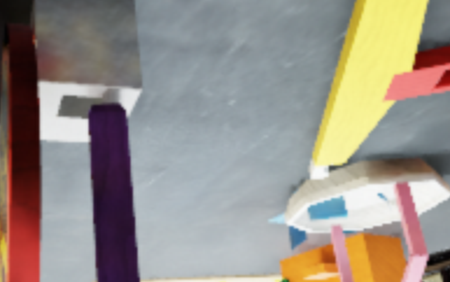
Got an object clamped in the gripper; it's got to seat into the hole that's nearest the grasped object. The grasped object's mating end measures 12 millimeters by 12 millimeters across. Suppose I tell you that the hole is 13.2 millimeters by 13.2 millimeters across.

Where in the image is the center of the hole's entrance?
(79, 107)

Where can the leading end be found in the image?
(106, 110)

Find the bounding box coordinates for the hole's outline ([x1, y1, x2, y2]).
[56, 94, 103, 119]

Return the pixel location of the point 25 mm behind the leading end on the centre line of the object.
(111, 183)

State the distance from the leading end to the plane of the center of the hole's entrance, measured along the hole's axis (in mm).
3.0

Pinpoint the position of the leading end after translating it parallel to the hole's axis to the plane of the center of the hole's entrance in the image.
(106, 102)

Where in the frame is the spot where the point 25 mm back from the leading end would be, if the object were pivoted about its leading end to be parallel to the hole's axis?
(111, 182)

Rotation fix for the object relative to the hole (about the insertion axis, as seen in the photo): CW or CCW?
CW

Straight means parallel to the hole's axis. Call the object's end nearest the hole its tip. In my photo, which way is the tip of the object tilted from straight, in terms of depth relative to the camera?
Toward the camera

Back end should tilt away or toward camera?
toward

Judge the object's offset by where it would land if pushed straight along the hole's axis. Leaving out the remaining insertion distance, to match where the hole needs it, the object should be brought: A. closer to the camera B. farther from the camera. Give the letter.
B

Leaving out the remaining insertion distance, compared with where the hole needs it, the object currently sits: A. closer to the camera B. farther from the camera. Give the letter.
A
